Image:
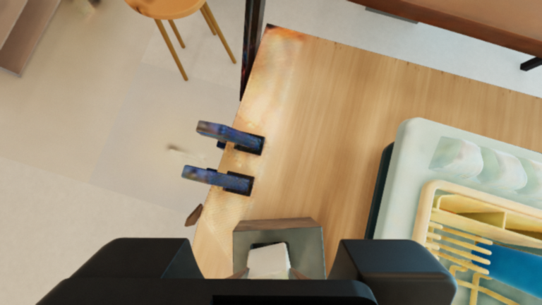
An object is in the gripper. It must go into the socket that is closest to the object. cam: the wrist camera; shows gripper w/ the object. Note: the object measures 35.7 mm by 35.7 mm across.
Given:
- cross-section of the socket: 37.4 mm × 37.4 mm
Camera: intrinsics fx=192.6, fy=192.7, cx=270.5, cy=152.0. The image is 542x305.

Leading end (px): x=270, y=266
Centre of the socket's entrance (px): x=270, y=263
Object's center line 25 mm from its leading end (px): x=270, y=277
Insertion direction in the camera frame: [-0.02, 0.15, 0.99]
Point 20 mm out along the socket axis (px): x=270, y=273
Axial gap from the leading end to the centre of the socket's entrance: 4.3 mm
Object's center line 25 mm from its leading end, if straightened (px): x=271, y=280
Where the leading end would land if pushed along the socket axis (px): x=270, y=264

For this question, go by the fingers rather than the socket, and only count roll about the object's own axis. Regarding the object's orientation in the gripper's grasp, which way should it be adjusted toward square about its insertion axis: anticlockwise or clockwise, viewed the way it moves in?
Clockwise

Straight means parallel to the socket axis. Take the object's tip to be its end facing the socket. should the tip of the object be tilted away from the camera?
no

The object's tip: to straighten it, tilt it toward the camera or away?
Toward, by 4°.

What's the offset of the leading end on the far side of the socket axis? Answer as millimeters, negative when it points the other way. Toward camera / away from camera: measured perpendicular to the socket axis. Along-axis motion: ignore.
0.8

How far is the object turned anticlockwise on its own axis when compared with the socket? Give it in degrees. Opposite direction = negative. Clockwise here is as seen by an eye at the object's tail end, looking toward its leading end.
9

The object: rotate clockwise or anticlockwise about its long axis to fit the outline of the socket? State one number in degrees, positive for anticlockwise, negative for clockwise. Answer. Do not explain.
-9

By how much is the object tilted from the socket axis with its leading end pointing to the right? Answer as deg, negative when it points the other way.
1
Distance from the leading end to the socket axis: 0.8 mm
